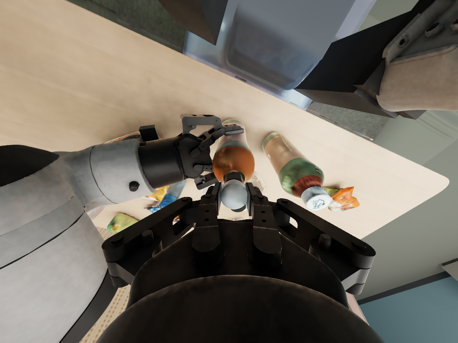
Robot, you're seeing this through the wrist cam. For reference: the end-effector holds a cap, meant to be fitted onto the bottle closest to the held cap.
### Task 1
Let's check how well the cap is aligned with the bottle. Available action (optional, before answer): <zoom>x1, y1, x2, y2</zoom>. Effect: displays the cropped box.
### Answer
<zoom>190, 140, 290, 240</zoom>
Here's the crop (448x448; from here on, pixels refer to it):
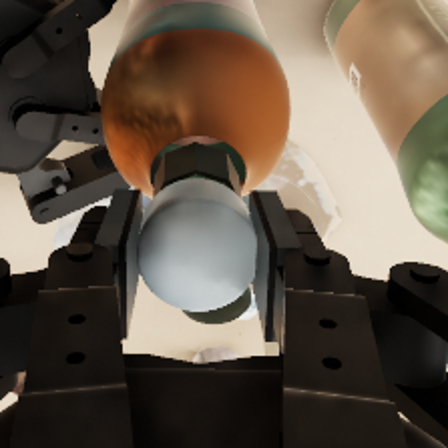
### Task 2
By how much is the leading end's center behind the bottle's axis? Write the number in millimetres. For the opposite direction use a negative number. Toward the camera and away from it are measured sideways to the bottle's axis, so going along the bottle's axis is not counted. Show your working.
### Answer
Leading end at (196, 230), bottle at (197, 206)
Gap along the axis ≈ 5.9 mm
Pushed straight on, it lands at (196, 215)
Its miss has a component of 9.4 px away from the viewer
Scale that way ≈ 2.82 px/mm
Offset = 9.4 / 2.82 = 3.3 mm
=> +3.3
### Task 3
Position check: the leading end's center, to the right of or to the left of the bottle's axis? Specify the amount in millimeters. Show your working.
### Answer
Leading end at (196, 230), bottle at (197, 206)
Gap along the axis ≈ 5.9 mm
Pushed straight on, it lands at (196, 215)
Its miss has a component of 1.7 px to the left
Scale that way ≈ 3.67 px/mm
Offset = 1.7 / 3.67 = 0.5 mm
=> left, 0.5 mm
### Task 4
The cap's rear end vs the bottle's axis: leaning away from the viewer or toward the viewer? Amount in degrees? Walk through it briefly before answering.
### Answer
Leading end at (196, 230)
10 mm back along its center line: (197, 245)
If it were straight, that would be at (197, 256)
The difference has a component of 9.7 px toward the viewer
At about 2.92 px/mm, that's 9.7 / 2.92 = 3.3 mm
Its rear end leans asin(3.3 / 10) = 19° that way, so its leading end points away from the viewer
=> toward, 19°
